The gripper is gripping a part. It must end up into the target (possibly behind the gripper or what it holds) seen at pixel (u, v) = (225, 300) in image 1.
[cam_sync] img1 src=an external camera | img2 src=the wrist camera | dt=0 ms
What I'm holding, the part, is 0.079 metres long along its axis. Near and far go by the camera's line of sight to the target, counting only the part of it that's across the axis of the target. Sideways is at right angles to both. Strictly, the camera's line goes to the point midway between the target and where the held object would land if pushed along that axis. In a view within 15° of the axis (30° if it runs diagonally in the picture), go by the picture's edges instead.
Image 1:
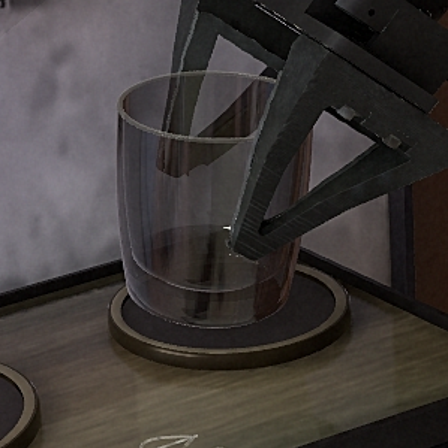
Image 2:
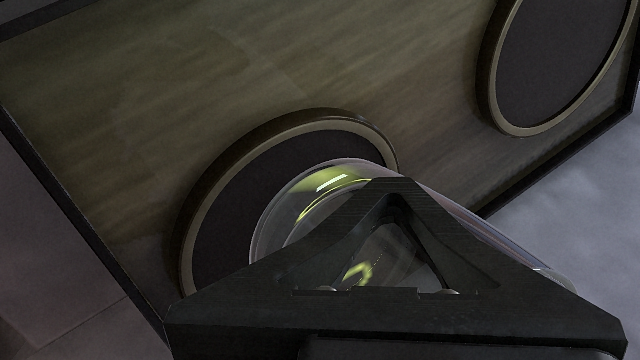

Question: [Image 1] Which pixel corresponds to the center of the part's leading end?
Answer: (206,289)

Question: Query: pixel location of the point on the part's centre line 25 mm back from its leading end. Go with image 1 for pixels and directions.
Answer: (208,232)

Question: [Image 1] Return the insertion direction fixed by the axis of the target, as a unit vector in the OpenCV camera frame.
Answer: [0.14, 0.95, 0.29]

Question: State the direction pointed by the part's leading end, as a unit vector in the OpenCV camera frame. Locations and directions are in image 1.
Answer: [0.06, 0.91, 0.40]

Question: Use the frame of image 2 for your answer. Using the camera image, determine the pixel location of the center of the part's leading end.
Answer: (328,236)

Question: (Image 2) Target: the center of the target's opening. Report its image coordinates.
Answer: (301,233)

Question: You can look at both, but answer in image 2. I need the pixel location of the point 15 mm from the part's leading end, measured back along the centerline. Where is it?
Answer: (350,257)

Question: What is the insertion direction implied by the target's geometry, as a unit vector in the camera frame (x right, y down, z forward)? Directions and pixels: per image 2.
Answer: [-0.55, -0.50, 0.67]

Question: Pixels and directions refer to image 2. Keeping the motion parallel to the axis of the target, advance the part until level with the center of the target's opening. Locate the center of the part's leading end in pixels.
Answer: (318,226)

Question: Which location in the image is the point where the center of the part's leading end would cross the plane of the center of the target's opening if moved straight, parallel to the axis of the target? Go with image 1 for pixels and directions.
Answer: (207,304)

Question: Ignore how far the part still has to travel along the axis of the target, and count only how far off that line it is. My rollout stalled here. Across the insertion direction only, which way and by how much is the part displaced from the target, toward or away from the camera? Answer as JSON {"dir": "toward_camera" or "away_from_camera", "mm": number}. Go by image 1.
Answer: {"dir": "toward_camera", "mm": 2}

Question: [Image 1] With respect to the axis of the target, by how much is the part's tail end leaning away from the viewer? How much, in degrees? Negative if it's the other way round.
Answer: -6

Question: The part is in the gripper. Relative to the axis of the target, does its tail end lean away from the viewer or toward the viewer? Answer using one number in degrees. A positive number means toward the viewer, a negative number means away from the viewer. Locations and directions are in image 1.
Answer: 6

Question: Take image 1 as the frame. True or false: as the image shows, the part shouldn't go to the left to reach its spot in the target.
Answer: True

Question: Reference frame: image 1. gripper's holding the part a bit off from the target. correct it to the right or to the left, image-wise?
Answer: to the right

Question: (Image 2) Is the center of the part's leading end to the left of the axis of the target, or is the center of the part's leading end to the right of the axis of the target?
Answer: Right

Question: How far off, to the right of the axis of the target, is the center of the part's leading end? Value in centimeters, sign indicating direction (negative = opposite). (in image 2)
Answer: 0.6
